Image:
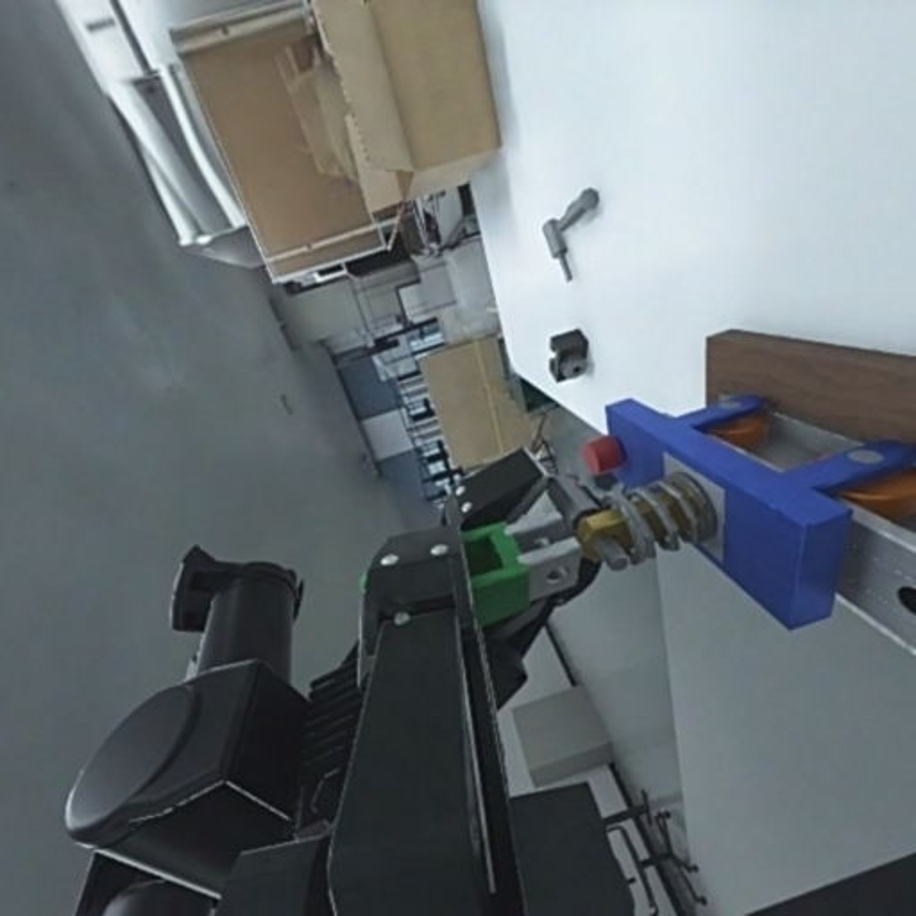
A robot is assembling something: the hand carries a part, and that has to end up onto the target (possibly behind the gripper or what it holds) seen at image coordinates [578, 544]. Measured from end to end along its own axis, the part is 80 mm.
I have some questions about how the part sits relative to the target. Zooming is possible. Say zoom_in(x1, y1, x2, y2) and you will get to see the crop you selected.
zoom_in(450, 430, 630, 610)
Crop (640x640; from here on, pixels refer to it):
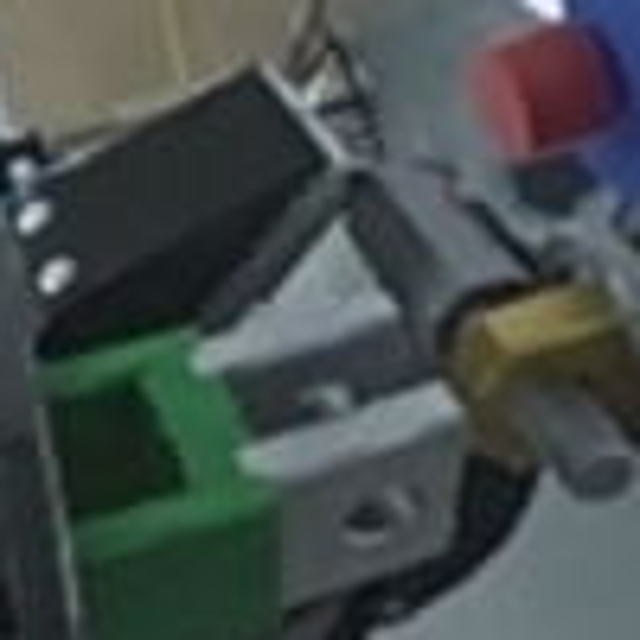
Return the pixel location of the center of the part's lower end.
(416, 416)
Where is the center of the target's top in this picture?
(456, 409)
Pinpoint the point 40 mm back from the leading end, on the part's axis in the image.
(74, 533)
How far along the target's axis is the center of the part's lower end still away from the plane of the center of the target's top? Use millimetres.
4.9 mm
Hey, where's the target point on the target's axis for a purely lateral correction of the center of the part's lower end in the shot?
(415, 423)
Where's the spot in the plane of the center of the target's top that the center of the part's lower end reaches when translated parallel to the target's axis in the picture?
(458, 402)
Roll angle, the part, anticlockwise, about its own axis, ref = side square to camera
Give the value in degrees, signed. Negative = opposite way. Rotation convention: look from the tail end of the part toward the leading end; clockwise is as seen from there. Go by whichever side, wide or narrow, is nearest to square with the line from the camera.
+31
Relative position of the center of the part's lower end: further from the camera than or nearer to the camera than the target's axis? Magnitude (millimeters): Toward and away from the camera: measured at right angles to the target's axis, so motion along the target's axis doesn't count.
Hard to tell from this view: somewhere between 12.0 mm nearer and 2.0 mm further. I'd look again from closer, or from another side.
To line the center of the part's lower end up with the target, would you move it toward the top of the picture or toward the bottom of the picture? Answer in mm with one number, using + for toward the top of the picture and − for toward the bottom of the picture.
-0.6
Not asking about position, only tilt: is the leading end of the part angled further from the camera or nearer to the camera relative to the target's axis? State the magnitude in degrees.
Further, 7°
